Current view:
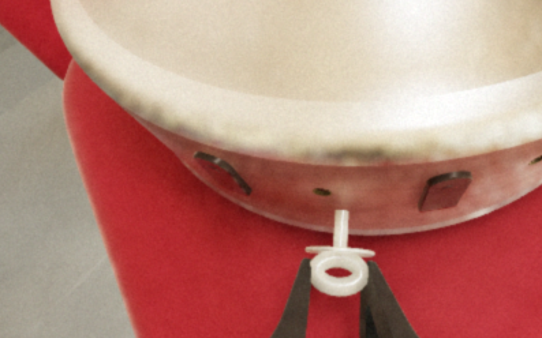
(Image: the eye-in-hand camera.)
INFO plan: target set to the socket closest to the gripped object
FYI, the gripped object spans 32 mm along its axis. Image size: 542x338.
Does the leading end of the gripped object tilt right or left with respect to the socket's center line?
Left

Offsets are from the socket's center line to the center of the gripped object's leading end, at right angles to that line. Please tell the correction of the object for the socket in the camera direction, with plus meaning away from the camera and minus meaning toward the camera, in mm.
-8.9 mm

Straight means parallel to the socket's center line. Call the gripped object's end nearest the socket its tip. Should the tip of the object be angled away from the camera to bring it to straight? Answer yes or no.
yes

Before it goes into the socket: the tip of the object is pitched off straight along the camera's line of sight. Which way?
Toward the lens

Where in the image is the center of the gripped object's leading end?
(342, 211)

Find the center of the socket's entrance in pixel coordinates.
(322, 192)

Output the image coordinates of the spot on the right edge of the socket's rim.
(330, 193)

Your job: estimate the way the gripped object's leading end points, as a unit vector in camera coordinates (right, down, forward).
[0.06, -0.91, 0.40]

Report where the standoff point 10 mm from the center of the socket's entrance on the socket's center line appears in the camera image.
(318, 217)

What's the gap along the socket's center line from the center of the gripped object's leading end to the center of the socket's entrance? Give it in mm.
3.5 mm

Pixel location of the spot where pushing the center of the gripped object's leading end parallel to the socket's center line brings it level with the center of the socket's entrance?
(343, 202)
